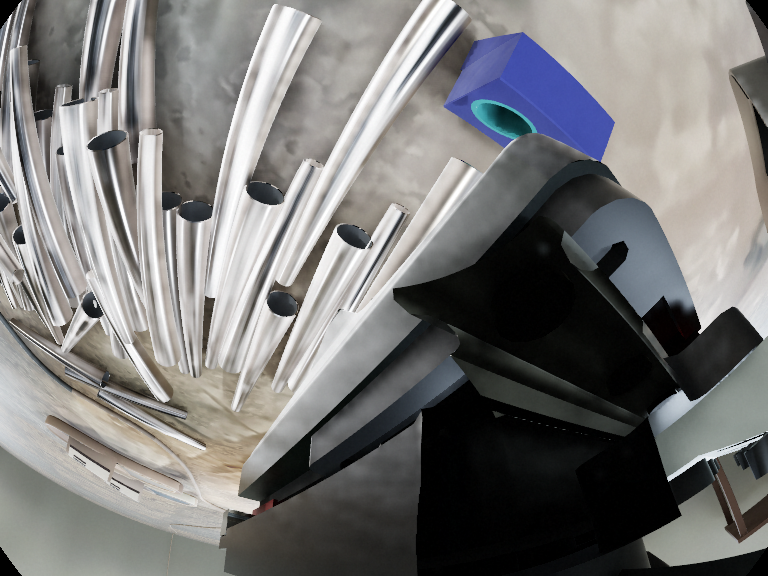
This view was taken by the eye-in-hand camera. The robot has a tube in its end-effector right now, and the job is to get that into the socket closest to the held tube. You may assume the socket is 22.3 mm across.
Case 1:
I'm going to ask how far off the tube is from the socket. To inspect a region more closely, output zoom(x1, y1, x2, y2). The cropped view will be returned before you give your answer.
zoom(410, 80, 580, 250)
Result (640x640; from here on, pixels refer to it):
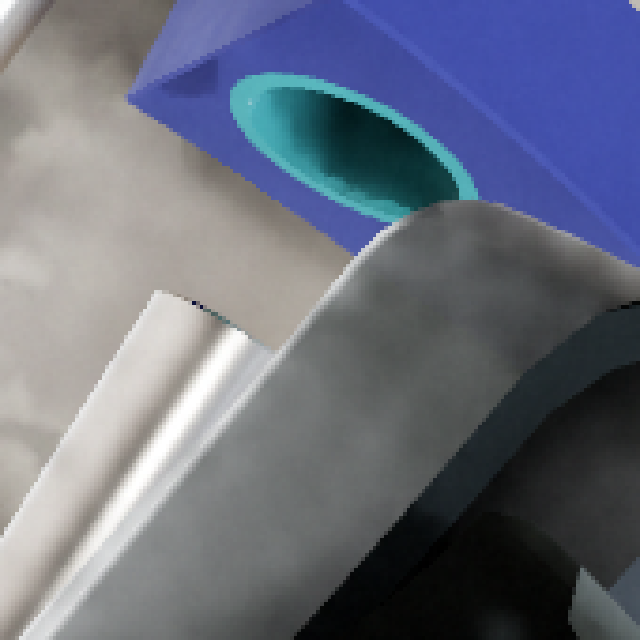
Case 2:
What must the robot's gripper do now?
Swing the tube's back end 7° right and 6° toward the camera, pivoting on its leading end. Then slide it straight in.
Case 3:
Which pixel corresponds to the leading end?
(250, 352)
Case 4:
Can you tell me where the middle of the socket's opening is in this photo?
(353, 155)
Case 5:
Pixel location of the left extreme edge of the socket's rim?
(249, 104)
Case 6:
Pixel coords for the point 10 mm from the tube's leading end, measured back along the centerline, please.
(191, 438)
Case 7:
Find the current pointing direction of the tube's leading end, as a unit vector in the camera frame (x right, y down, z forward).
[0.53, -0.78, -0.32]
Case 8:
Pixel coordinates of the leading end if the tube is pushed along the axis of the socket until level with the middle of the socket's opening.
(349, 151)
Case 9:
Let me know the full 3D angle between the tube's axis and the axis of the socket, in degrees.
10°
